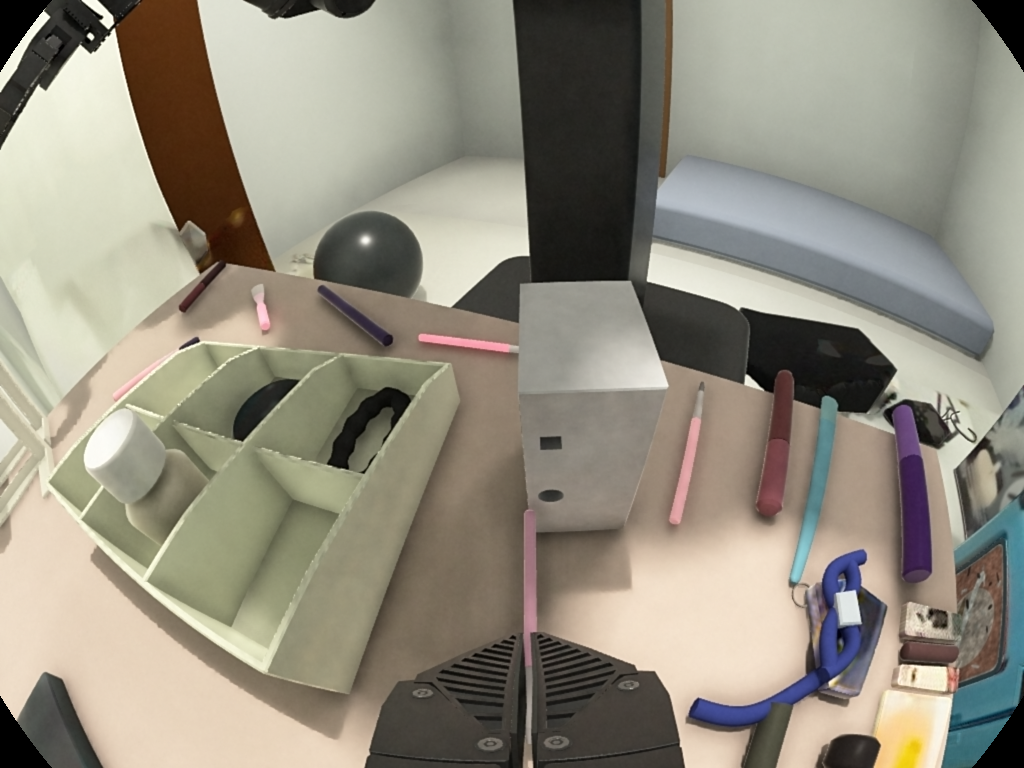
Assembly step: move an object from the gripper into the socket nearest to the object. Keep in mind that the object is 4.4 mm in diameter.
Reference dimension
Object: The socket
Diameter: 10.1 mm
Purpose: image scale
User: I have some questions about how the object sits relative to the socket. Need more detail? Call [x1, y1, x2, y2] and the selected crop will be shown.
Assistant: [470, 450, 600, 580]
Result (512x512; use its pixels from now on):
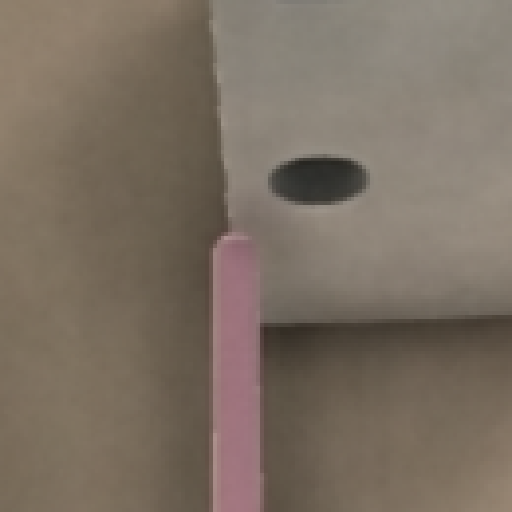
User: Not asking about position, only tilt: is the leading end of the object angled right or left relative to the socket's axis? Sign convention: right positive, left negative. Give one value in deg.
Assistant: -0.5
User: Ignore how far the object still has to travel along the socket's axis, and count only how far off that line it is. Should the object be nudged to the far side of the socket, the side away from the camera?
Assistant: No
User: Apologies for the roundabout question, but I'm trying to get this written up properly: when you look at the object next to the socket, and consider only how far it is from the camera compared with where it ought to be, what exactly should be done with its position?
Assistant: Move it closer to the camera
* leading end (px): (236, 240)
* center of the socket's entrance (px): (318, 181)
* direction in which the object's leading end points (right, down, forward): [0.02, -0.72, 0.70]
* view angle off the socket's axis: 60.6°
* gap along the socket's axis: 2.4 mm
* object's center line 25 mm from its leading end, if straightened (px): (235, 468)
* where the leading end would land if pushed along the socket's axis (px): (236, 220)
